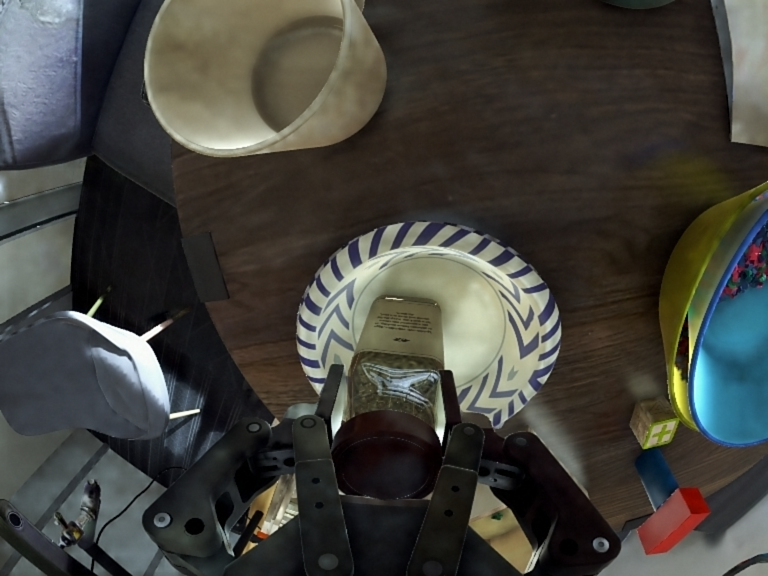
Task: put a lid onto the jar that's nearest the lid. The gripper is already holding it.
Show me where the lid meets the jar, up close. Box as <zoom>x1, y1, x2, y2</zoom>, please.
<zoom>310, 330, 510, 530</zoom>
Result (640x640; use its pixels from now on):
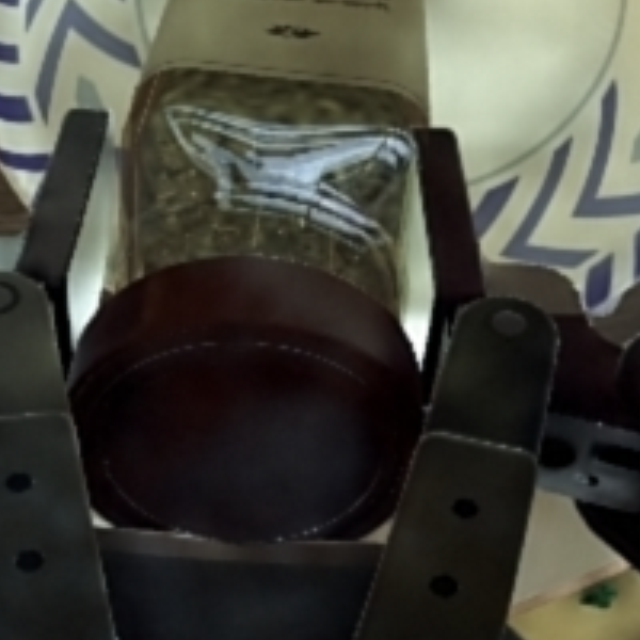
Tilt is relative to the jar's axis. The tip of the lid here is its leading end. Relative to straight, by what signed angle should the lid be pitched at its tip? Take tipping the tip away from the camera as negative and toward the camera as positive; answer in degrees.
+4°
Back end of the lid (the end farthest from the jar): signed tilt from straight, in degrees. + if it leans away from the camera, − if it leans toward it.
-4°
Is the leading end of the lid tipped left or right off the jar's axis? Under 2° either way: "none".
Left
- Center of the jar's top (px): [248, 354]
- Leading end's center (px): [245, 387]
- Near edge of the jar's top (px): [265, 248]
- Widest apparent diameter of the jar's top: 291 px
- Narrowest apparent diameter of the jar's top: 197 px
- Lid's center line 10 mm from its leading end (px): [241, 445]
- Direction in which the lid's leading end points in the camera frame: [0.05, -0.32, 0.95]
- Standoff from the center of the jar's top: 6.2 mm
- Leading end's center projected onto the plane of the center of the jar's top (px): [250, 352]
